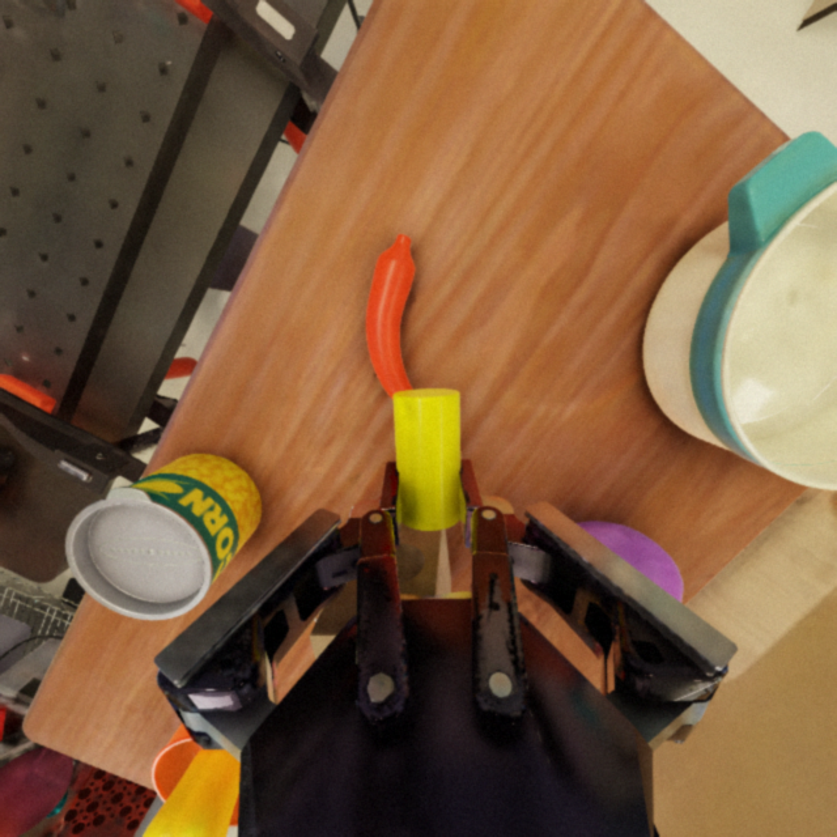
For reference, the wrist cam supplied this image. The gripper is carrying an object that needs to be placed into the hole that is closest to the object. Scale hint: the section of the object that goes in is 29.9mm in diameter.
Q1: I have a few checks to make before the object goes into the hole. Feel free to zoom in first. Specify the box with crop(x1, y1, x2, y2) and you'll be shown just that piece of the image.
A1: crop(240, 320, 560, 640)
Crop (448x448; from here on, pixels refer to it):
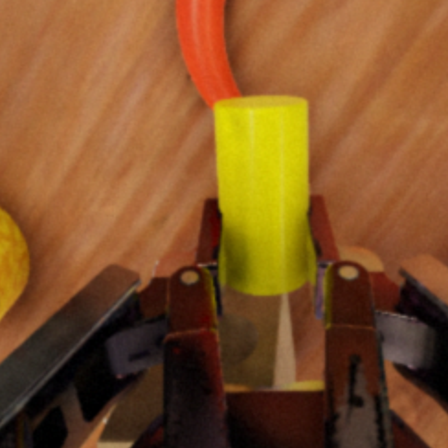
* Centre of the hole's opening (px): (214,340)
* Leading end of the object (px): (266,273)
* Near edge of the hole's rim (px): (216,372)
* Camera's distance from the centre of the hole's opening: 18.4 cm
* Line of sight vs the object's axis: 62.7 degrees
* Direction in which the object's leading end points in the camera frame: [0.04, 0.98, 0.20]
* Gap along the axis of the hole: 22 mm
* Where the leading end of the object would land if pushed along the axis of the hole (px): (273,328)
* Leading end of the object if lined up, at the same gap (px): (205,285)
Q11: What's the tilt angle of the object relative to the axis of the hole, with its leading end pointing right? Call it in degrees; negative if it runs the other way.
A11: -5.0
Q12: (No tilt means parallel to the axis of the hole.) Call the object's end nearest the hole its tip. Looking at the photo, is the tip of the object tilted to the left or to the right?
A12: To the left.
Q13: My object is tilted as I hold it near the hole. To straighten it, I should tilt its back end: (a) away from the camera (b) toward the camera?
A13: b
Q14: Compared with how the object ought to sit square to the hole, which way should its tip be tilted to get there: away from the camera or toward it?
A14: Away from the camera
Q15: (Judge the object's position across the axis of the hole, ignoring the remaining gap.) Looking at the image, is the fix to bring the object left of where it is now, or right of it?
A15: The fix is to bring it left.
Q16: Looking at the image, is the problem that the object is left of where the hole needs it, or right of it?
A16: It's right of it.
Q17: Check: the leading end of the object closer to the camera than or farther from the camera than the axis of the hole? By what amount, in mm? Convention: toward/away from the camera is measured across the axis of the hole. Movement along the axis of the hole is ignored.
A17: Farther, 1 mm
